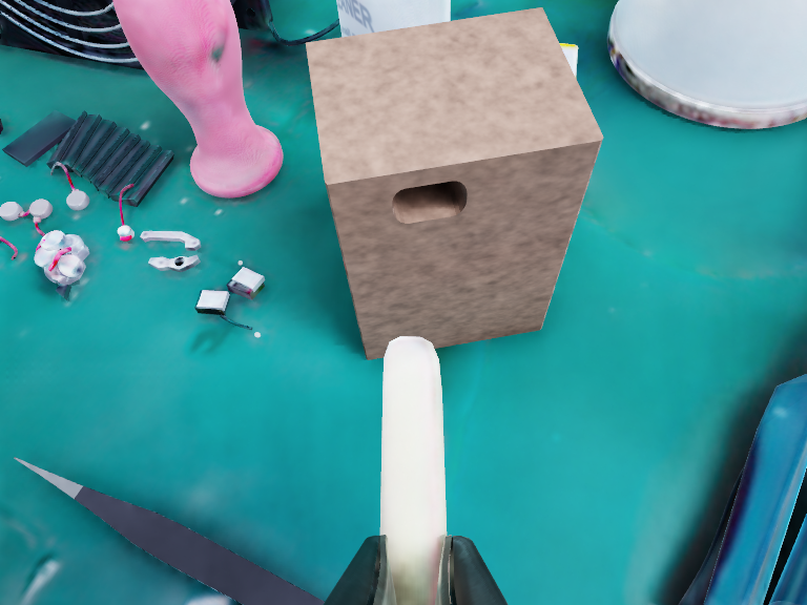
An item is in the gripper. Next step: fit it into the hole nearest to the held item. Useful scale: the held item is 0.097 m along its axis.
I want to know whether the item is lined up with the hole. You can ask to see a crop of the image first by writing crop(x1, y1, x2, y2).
crop(130, 140, 560, 570)
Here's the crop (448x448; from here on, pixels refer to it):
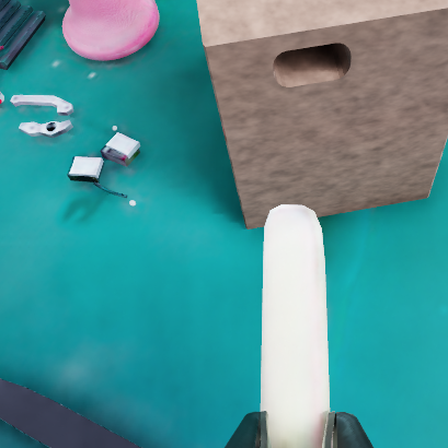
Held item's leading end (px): (292, 206)
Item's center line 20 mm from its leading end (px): (292, 325)
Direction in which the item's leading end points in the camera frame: [0.00, -0.94, 0.34]
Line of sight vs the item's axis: 74°
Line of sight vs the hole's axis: 51°
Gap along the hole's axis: 28.3 mm
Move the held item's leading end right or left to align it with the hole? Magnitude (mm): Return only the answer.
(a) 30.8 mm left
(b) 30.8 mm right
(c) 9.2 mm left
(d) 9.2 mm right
d
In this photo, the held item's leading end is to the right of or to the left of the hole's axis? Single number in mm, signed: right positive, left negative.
-9.2
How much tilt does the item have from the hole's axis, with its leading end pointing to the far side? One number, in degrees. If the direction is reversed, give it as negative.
-9
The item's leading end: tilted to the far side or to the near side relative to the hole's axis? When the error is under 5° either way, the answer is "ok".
Near side
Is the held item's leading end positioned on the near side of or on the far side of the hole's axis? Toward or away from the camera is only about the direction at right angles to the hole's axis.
Far side
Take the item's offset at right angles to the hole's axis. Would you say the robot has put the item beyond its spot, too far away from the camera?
Yes
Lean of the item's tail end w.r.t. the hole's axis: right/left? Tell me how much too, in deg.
11° left
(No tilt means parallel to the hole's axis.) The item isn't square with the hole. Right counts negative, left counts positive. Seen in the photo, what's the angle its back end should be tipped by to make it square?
-11°
